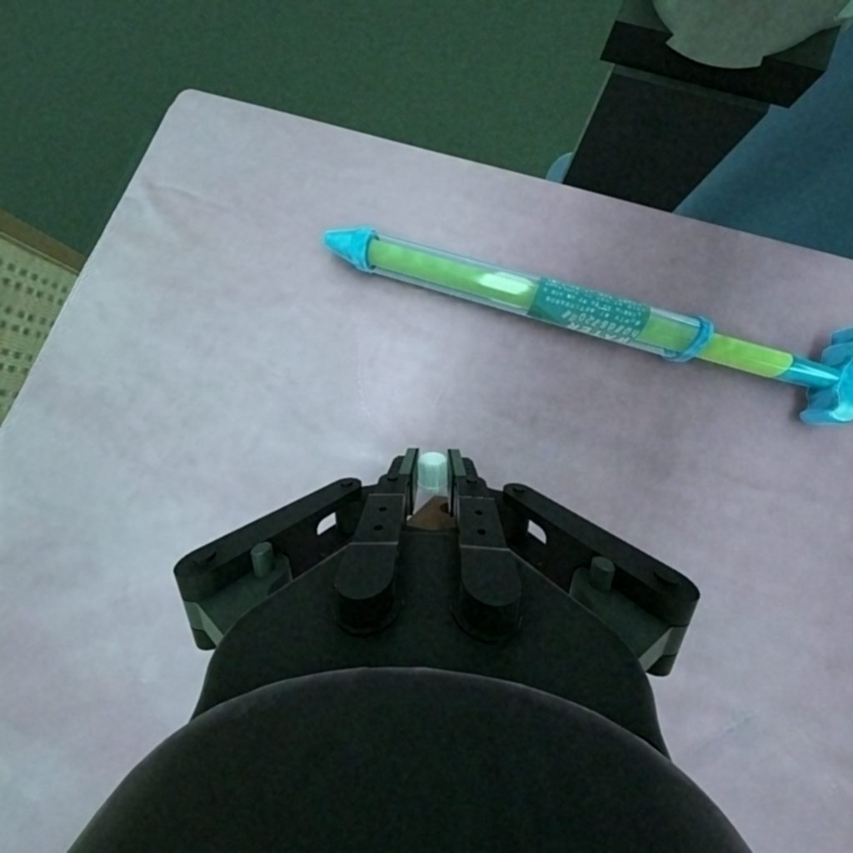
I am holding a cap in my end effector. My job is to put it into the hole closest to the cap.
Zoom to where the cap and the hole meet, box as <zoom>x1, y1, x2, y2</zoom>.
<zoom>370, 430, 490, 550</zoom>
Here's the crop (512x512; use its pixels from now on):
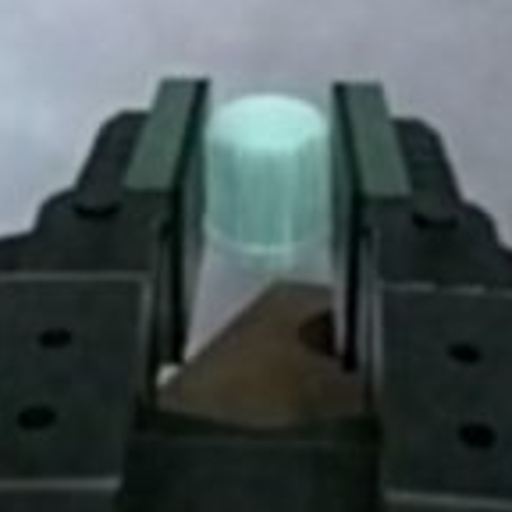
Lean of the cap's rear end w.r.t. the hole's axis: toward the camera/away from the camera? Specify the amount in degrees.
Toward, 15°
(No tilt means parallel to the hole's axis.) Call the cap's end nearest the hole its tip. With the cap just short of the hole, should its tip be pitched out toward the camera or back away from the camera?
Out toward the camera
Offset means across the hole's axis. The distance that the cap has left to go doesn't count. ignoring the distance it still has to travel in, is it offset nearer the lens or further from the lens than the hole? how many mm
nearer the lens, 3.3 mm
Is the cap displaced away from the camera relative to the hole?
No
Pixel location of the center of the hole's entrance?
[363, 331]
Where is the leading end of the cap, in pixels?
[268, 231]
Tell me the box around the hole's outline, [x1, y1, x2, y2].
[296, 305, 430, 361]
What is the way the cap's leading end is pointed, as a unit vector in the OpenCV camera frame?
[0.03, 0.93, 0.36]
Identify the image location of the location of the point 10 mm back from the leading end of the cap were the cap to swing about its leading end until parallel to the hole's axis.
[265, 158]
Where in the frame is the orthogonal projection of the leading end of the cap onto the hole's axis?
[359, 220]
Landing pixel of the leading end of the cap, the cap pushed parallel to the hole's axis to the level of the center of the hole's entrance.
[274, 344]
